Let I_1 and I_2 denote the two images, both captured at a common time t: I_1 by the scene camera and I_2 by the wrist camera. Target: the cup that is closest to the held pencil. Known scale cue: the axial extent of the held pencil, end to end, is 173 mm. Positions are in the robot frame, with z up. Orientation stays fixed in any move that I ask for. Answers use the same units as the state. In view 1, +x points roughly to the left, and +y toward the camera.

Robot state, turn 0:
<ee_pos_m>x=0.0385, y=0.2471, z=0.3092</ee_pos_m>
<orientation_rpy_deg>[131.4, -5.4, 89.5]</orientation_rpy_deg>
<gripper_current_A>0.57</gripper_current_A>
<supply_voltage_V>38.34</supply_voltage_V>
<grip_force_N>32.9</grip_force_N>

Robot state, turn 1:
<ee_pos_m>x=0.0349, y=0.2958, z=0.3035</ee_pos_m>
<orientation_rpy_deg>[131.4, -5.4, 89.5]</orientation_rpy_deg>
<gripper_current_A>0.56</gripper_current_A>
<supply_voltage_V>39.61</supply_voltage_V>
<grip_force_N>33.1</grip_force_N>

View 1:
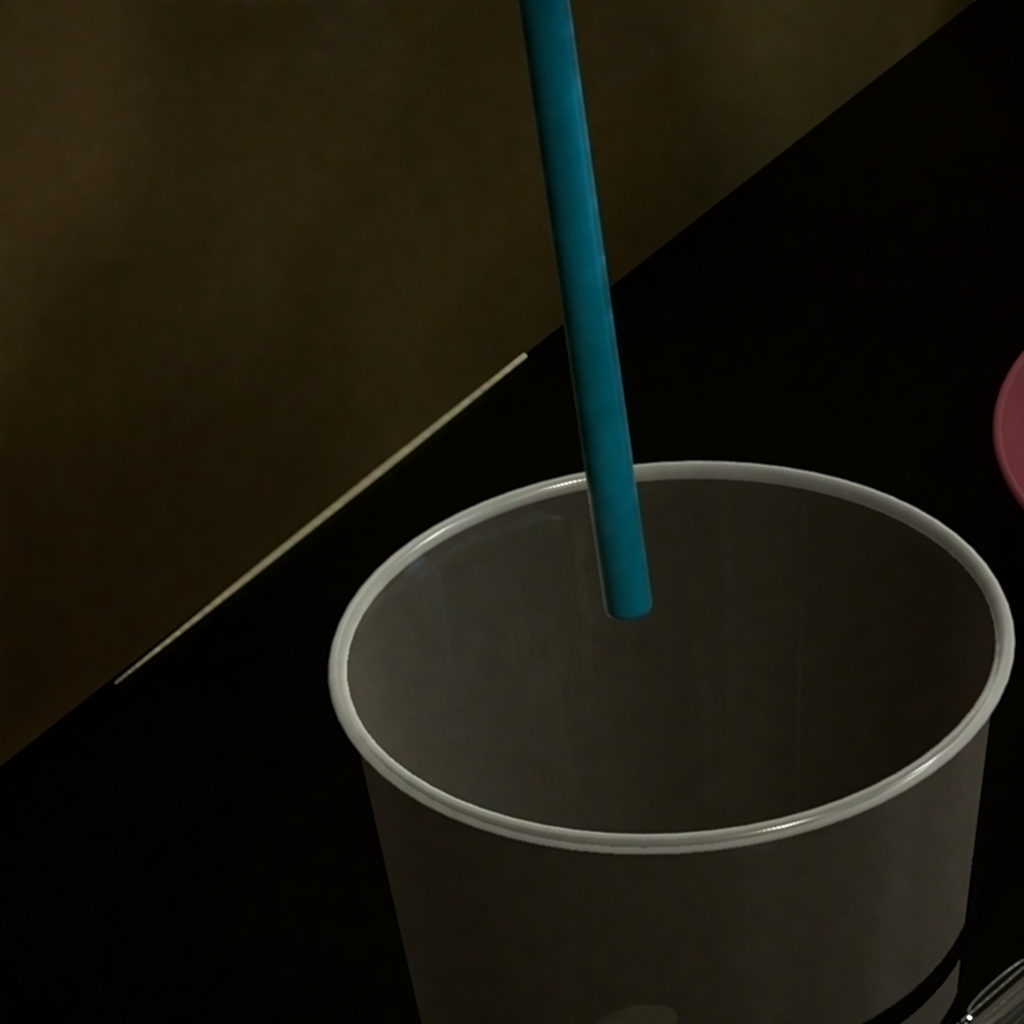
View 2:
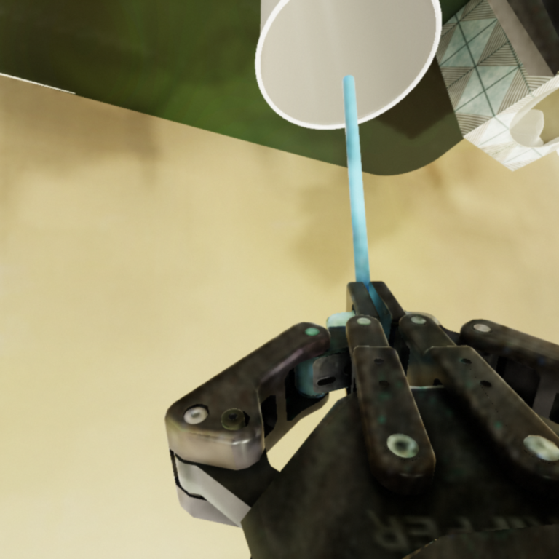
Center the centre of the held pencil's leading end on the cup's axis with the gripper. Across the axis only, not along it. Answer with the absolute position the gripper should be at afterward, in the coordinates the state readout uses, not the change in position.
x=0.0295, y=0.2947, z=0.3035

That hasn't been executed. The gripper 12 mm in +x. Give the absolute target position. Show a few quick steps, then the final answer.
Now at x=0.0349, y=0.2958, z=0.3035
Move by x=0.0120, y=0.0000, z=0.0000
x: 0.0349 + 0.0120 = 0.0469
y: 0.2958 + 0.0000 = 0.2958
z: 0.3035 + 0.0000 = 0.3035
=> x=0.0469, y=0.2958, z=0.3035

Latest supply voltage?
39.61 V
